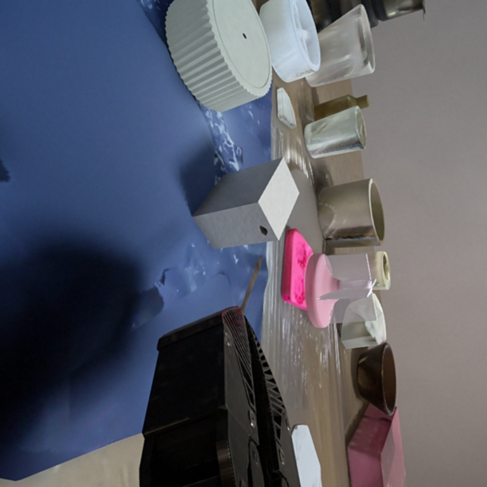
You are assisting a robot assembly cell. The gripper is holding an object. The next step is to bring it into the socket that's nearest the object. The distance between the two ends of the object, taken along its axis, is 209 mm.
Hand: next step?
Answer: Swing the object's tail end 3 degrees to the left and 8 degrees further from the camera, pivoting on its leading end. Move the object 6.3 mm to the left and 3.7 mm nearer to the camera. Then guide it straight in.
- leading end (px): (262, 255)
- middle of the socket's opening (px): (263, 230)
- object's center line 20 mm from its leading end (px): (254, 276)
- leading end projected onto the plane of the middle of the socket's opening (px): (270, 238)
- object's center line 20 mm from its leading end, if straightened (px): (251, 278)
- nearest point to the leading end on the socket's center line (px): (254, 247)
